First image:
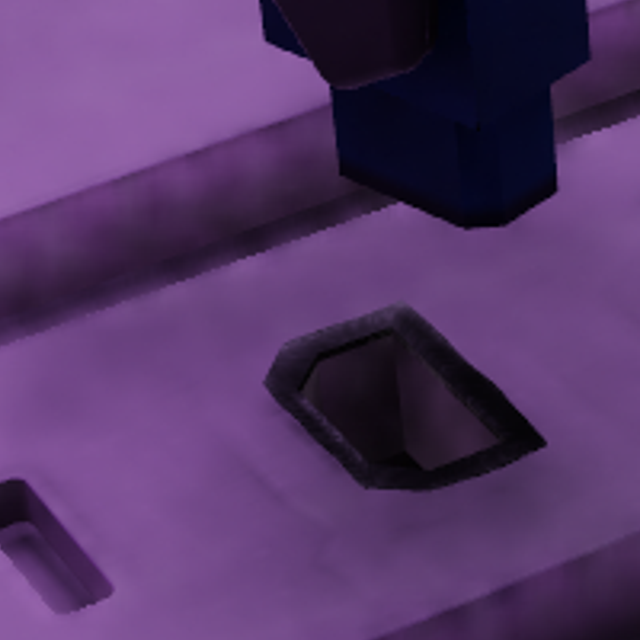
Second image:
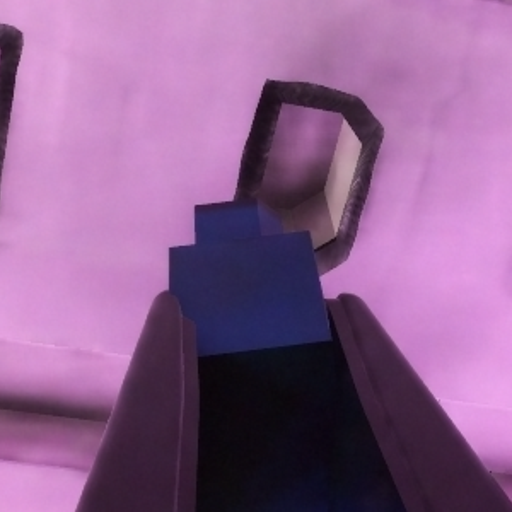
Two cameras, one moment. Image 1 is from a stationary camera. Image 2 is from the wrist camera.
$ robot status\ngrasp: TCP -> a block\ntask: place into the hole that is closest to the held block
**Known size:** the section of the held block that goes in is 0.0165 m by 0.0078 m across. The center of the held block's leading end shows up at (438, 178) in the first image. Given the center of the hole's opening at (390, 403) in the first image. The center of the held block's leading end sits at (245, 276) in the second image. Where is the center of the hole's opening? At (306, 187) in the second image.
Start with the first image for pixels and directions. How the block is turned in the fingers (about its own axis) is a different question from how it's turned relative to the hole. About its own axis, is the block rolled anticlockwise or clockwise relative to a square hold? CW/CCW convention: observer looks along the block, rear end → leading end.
Anticlockwise
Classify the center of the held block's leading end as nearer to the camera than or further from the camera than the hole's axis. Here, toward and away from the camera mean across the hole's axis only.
Further
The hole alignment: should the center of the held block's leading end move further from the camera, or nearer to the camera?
Nearer
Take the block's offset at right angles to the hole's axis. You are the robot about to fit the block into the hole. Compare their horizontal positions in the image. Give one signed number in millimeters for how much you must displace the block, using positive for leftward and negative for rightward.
+5.3 mm
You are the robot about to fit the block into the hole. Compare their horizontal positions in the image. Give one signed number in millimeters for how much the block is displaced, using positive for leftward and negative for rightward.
-5.3 mm
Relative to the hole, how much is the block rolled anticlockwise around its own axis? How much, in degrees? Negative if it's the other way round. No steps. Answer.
18
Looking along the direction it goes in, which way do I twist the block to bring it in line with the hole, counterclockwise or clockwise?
Twist it 18° clockwise.
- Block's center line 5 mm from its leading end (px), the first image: (433, 119)
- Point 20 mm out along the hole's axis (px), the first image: (363, 173)
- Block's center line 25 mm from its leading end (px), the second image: (263, 452)
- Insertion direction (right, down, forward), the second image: [-0.10, -0.41, 0.91]
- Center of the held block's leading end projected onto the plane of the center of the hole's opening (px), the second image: (236, 197)
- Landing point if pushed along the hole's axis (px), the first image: (457, 355)
